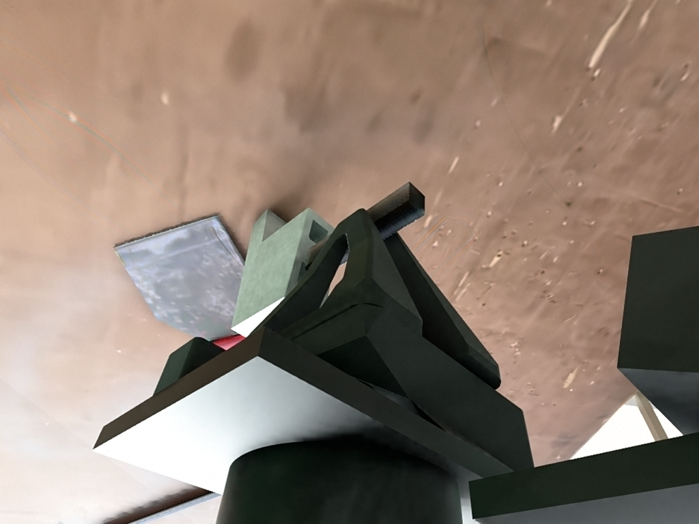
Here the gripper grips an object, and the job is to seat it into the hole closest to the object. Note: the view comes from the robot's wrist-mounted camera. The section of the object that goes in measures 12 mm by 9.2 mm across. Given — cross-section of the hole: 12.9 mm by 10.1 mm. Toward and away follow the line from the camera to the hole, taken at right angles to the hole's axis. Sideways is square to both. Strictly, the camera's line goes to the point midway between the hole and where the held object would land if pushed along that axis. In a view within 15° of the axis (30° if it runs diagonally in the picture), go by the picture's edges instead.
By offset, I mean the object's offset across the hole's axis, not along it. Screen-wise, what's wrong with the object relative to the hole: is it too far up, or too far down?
It's too far up on the screen.

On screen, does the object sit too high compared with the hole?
Yes

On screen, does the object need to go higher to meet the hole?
No

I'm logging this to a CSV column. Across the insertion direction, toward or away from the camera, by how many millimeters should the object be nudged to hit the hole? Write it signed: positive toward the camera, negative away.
4.0
